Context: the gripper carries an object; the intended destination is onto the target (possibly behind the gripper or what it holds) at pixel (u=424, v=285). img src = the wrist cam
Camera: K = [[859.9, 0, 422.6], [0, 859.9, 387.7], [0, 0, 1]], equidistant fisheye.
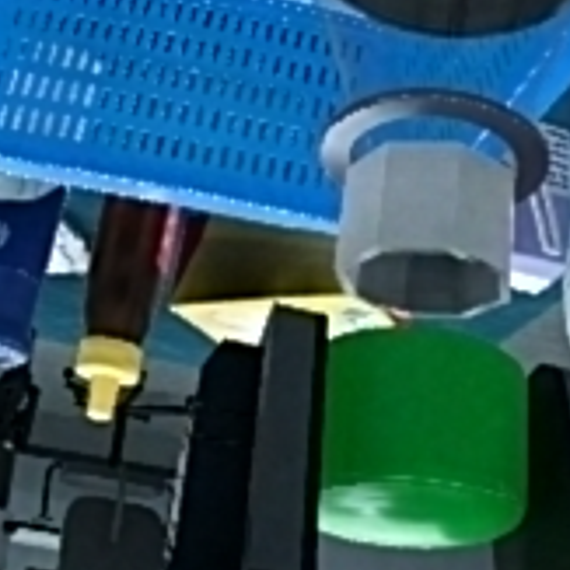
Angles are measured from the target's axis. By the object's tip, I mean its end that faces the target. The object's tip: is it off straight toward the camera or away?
Away, by 9°.
